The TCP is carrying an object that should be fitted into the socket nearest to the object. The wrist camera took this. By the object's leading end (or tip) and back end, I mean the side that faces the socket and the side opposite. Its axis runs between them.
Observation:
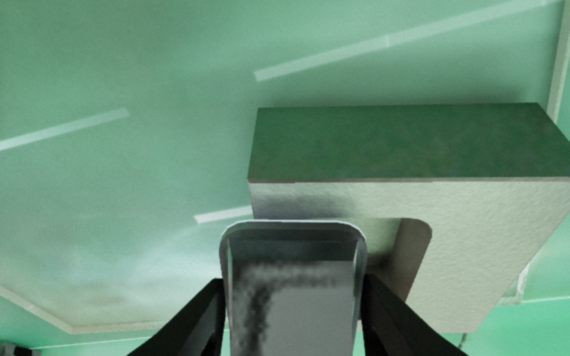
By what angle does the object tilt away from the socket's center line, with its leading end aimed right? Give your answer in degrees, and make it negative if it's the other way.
-2
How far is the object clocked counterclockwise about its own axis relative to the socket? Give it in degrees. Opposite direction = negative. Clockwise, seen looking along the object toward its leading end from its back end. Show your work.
Across its leading end, its midline runs from [228, 297] to [357, 299]
Matched to the socket, that would run from [228, 298] to [357, 298]
So it's rolled about 2° clockwise
=> -2
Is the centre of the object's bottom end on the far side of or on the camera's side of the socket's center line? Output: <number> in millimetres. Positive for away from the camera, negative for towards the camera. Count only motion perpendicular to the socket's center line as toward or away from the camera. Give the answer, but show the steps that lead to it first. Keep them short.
Leading end at [292, 298], socket at [352, 278]
Gap along the axis ≈ 9.6 mm
Pushed straight in, it lands at [293, 273]
Its miss has a component of 6.0 px towards the camera
Scale that way ≈ 1.41 px/mm
Offset = 6.0 / 1.41 = 4.3 mm
=> -4.3
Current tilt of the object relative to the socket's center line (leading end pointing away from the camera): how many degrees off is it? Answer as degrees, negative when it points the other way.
+13
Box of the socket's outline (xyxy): [286, 217, 439, 320]
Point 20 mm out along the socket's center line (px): [358, 333]
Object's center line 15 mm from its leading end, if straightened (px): [291, 343]
